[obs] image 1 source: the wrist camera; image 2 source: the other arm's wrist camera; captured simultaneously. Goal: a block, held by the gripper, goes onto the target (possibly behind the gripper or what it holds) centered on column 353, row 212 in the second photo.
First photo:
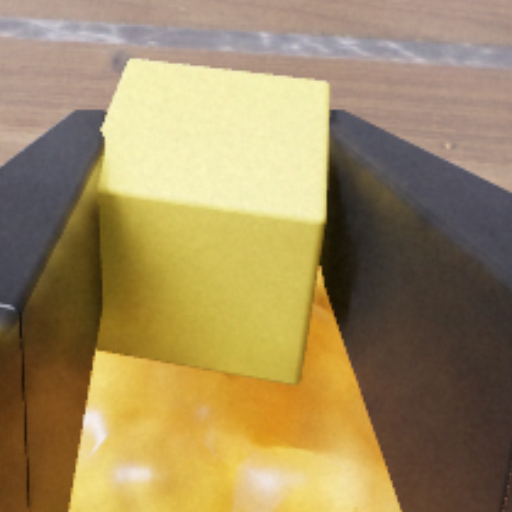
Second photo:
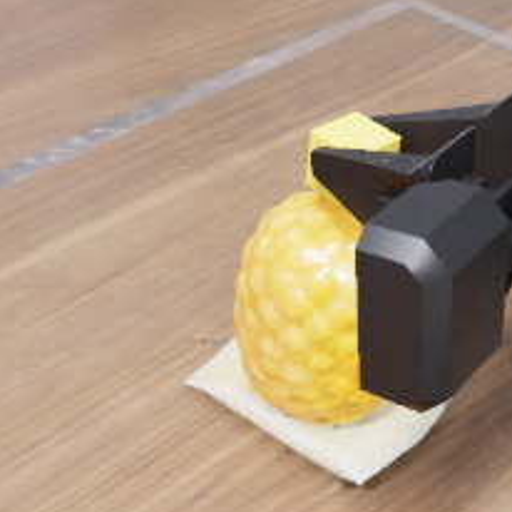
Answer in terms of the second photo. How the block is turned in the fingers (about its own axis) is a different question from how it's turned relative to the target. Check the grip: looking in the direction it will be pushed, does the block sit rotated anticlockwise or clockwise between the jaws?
It sits rotated clockwise between the jaws.
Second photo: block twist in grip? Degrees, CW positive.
+12°
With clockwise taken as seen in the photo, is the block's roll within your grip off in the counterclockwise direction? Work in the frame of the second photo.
No
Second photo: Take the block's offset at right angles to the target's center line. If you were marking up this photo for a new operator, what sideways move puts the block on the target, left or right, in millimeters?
Right, 3 mm
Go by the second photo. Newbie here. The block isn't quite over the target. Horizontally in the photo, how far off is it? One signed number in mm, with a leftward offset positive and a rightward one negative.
+3 mm
